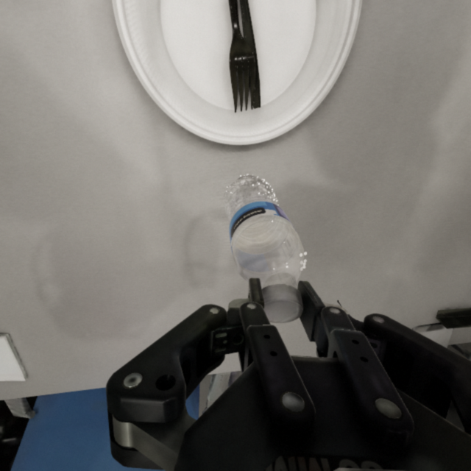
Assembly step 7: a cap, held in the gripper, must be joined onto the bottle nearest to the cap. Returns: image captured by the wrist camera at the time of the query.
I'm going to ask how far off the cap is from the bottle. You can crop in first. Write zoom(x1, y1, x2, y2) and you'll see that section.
zoom(210, 240, 310, 340)
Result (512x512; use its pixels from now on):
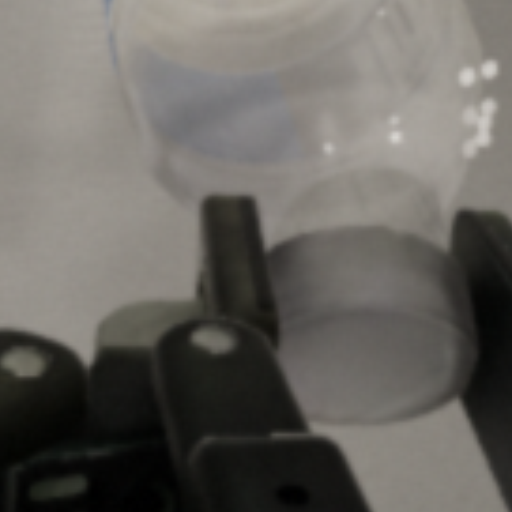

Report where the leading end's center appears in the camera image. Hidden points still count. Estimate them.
(351, 288)

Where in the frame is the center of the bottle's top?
(374, 280)

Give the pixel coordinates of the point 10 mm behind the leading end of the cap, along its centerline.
(358, 357)

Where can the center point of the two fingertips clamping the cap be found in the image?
(346, 269)

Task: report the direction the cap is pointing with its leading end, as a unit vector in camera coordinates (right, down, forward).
[0.04, -0.68, 0.73]

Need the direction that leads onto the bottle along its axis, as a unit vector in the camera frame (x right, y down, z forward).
[-0.09, -0.50, 0.86]

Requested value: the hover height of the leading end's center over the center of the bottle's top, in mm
5.3 mm

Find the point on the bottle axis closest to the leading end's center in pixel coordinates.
(384, 308)

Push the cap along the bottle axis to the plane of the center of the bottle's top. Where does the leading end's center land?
(342, 260)

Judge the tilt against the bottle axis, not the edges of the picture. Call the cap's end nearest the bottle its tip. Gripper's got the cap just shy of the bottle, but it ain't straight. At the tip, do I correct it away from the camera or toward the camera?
Away

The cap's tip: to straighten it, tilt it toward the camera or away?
Away, by 10°.

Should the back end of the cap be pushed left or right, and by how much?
Right, 11°

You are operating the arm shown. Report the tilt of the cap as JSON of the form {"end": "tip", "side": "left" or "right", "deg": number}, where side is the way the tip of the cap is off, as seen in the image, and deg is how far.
{"end": "tip", "side": "right", "deg": 11}

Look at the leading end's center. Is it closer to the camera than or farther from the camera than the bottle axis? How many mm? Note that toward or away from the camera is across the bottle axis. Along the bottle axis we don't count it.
Closer, 5.3 mm

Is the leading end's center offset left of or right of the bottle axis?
Left

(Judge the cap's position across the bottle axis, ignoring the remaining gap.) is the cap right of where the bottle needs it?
no
